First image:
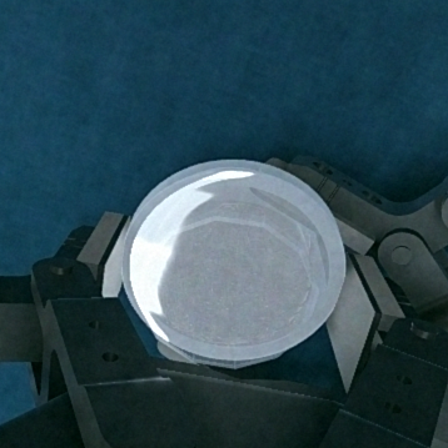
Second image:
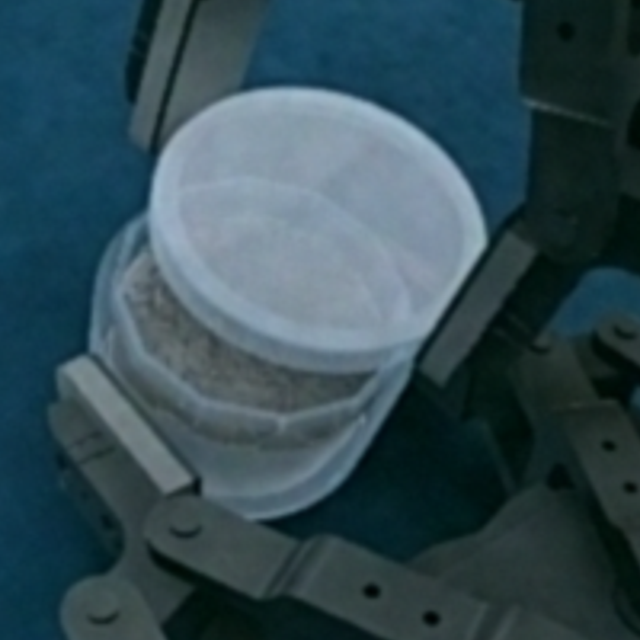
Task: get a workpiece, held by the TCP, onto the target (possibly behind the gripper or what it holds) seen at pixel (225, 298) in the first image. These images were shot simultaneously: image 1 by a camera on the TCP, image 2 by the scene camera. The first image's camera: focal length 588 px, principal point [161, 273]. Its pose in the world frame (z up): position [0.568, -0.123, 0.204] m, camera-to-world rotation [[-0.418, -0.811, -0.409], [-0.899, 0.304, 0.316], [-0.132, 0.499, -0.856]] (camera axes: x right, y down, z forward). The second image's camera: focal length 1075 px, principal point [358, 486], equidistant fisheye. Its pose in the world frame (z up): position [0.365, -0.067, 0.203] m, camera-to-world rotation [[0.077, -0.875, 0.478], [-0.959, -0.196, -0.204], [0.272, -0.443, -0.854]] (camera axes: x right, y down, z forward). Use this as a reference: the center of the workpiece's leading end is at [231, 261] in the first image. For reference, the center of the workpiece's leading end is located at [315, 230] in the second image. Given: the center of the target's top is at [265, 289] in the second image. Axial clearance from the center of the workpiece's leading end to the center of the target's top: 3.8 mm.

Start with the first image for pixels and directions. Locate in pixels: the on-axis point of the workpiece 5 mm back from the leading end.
[230, 271]
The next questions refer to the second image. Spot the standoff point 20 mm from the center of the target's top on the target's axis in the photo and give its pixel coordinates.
[290, 216]
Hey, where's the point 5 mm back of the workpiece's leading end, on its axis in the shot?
[322, 213]
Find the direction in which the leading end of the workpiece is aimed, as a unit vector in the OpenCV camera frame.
[-0.26, 0.42, 0.87]
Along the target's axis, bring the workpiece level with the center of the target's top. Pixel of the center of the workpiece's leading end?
[310, 243]
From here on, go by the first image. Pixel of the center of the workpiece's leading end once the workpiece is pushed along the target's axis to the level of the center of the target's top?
[231, 255]
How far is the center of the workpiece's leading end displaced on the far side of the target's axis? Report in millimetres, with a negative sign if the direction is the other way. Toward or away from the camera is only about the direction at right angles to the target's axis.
-15
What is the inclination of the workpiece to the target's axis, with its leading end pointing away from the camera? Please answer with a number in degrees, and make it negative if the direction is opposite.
-1
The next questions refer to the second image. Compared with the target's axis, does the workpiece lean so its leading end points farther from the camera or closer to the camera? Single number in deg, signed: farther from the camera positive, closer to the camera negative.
1
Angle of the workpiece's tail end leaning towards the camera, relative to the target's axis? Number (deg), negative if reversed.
1
